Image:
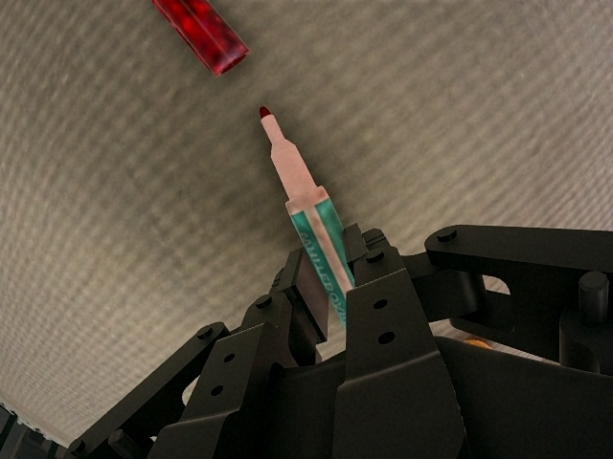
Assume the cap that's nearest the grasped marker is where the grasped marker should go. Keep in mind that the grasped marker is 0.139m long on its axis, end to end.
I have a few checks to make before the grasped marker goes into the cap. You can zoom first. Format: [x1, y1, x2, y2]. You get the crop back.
[160, 0, 340, 180]
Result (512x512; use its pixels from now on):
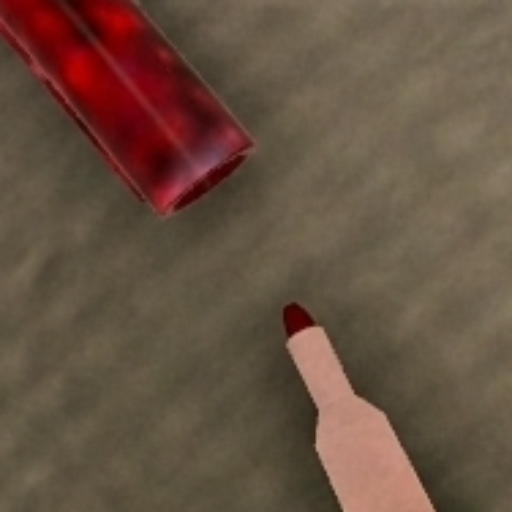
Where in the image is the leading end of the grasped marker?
(289,306)
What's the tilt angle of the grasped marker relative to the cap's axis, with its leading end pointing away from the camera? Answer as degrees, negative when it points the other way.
18
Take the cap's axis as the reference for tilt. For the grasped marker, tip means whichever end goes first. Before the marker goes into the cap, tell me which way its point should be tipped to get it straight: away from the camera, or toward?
Toward
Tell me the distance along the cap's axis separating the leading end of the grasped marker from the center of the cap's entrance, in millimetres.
20 mm
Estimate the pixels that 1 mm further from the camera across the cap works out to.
1.0
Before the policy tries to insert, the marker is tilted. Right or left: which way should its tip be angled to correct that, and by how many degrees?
Left, 11 degrees
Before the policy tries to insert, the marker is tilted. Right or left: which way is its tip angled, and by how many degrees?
Right, 11 degrees
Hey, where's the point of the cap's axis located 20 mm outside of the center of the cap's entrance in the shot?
(303,299)
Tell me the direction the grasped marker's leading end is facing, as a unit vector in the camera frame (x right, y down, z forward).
[-0.43, -0.90, -0.12]
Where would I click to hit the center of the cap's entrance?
(209,182)
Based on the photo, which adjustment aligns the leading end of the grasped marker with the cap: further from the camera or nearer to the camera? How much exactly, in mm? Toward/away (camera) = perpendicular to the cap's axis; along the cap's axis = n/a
Hard to tell from this view: somewhere between 10 mm nearer and 2 mm further. I'd look again from closer, or from another side.
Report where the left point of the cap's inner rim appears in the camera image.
(173,210)
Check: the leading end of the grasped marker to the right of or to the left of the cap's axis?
Left
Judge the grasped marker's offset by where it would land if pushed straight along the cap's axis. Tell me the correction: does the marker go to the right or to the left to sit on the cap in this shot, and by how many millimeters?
To the right, 2 millimeters
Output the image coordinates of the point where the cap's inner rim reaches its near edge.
(206,177)
